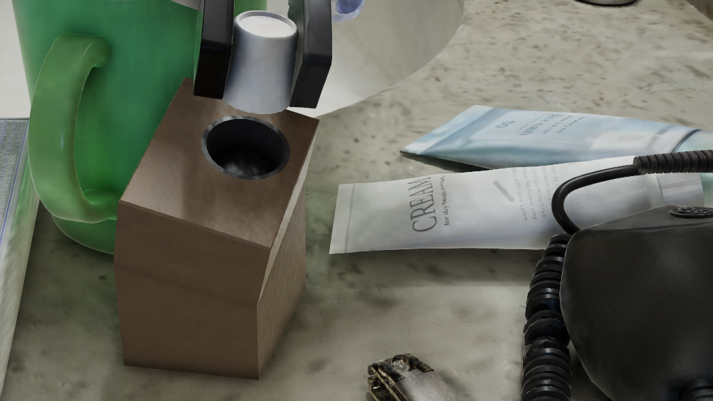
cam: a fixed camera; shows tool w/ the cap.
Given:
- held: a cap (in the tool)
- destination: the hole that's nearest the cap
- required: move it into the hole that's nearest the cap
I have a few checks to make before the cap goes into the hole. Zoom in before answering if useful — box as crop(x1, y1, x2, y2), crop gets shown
crop(100, 0, 370, 270)
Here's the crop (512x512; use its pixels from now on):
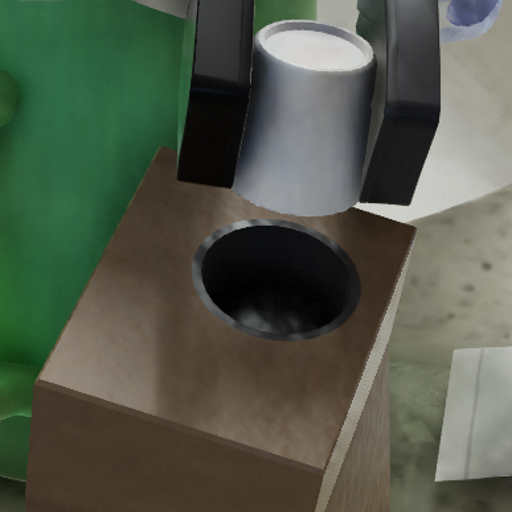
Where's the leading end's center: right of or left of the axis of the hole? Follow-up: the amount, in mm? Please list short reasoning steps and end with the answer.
Leading end at (293, 182), hole at (276, 278)
Gap along the axis ≈ 18.1 mm
Pushed straight in, it lands at (274, 278)
Its miss has a component of 2.4 px left
Scale that way ≈ 7.52 px/mm
Offset = 2.4 / 7.52 = 0.3 mm
=> 0.3 mm left
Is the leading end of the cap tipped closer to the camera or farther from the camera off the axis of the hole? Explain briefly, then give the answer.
If it were straight, the cap would be seen about 46° from end-on
It's seen about 61° from end-on
Its tail end leans 61 - 46 = 15° farther from the camera, so its leading end points closer to the camera
=> Closer
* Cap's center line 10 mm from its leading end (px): (304, 113)
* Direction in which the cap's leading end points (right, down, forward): [-0.19, 0.82, 0.54]
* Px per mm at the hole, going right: 7.5
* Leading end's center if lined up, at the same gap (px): (295, 181)
